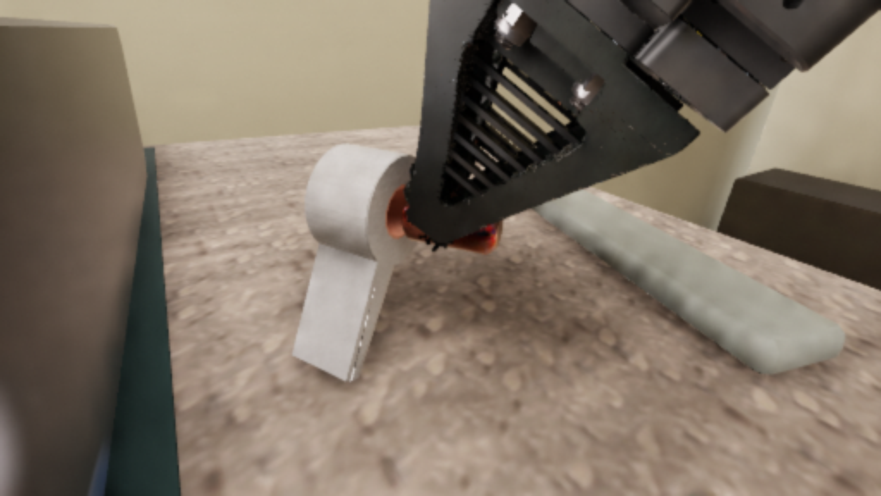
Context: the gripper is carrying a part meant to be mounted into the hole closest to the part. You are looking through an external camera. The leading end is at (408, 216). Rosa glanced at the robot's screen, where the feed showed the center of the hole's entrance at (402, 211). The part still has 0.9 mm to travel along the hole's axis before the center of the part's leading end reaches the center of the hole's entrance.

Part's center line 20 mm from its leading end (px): (461, 227)
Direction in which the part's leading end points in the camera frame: [-0.93, -0.20, 0.29]
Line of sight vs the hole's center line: 58.9°
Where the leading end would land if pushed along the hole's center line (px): (406, 216)
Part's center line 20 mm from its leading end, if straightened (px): (458, 229)

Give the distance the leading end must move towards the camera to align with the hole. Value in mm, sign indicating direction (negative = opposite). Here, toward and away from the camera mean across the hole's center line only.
+3.5

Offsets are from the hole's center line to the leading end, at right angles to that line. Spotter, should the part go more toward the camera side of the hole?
Yes

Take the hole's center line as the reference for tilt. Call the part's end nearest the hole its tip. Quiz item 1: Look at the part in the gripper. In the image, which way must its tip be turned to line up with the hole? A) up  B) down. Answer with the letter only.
A

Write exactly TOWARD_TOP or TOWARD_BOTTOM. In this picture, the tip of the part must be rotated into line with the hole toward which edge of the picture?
TOWARD_TOP

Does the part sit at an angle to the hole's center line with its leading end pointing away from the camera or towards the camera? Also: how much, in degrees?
8.0° towards

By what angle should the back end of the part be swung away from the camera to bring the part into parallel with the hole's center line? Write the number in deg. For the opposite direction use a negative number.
-8.0
